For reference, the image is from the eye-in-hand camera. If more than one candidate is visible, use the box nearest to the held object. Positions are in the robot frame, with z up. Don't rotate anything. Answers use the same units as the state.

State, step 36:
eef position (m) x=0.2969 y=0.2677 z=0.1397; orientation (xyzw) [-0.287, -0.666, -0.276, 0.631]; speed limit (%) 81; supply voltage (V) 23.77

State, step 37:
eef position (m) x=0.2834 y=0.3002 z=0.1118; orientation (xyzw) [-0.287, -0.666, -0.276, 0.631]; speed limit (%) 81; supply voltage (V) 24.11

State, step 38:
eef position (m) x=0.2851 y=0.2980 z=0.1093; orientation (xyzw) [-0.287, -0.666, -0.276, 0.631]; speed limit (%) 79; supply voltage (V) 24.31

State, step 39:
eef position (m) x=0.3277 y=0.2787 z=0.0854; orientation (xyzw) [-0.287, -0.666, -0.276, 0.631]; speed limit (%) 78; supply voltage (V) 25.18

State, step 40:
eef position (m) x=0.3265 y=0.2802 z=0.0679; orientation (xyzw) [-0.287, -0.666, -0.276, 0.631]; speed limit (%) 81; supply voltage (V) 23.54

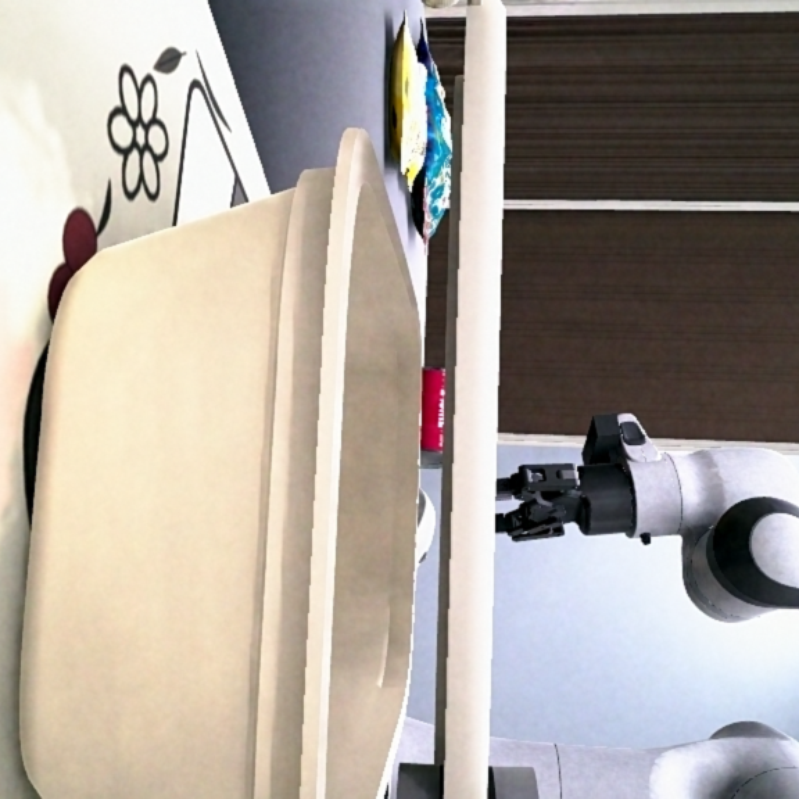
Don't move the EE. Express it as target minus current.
x=0.0000 y=0.0000 z=0.0000
